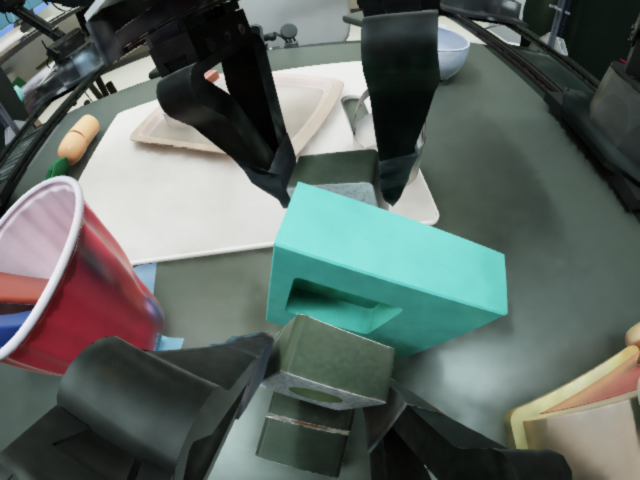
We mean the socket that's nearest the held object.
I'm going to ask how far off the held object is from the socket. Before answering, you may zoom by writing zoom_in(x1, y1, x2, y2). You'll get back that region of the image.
zoom_in(250, 230, 470, 450)
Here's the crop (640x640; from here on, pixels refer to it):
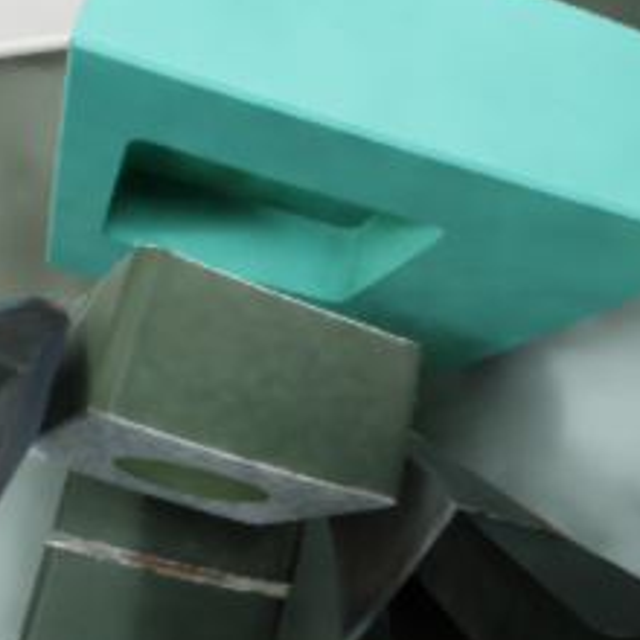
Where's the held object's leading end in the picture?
(228, 327)
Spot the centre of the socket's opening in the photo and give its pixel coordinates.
(253, 235)
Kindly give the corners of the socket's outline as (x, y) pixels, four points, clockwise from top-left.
(129, 134), (451, 230), (341, 305), (100, 235)
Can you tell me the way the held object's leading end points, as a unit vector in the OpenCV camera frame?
[0.23, -0.74, 0.63]
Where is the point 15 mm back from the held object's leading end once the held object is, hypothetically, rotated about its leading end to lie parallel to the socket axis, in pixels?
(200, 437)
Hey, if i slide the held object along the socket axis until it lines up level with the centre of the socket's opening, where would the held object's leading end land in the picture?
(250, 235)
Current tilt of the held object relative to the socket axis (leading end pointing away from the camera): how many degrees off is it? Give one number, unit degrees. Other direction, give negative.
7
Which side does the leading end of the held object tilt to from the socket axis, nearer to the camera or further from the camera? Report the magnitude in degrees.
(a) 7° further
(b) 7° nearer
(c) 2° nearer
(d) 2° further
a
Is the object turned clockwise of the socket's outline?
Yes.
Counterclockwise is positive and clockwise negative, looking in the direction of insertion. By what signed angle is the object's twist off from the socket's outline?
-10°
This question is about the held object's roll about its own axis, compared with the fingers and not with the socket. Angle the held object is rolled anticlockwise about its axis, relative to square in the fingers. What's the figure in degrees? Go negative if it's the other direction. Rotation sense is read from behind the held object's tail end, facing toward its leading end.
-8
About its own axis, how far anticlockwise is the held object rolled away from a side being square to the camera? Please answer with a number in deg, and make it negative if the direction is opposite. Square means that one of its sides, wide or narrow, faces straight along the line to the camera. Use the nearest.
-20
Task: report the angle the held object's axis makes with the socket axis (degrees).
7
